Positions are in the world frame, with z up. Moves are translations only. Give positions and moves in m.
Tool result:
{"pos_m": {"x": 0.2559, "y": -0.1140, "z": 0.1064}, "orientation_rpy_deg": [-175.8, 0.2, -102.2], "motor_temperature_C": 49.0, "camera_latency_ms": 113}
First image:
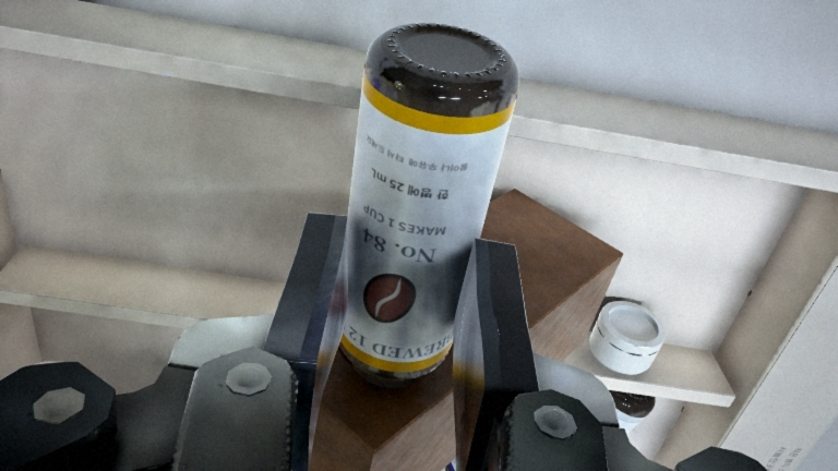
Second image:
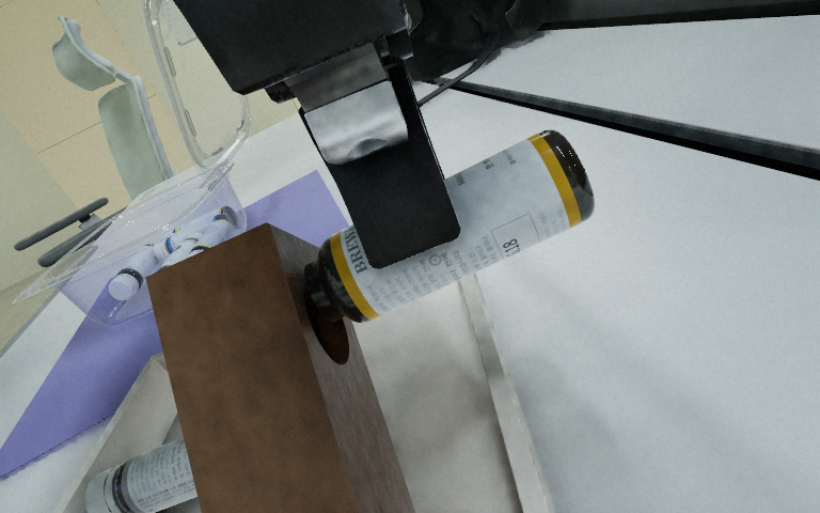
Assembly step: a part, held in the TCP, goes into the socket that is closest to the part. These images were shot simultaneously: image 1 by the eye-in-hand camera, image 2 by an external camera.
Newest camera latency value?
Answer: 113 ms

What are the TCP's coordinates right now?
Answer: {"x": 0.2559, "y": -0.1140, "z": 0.1064}
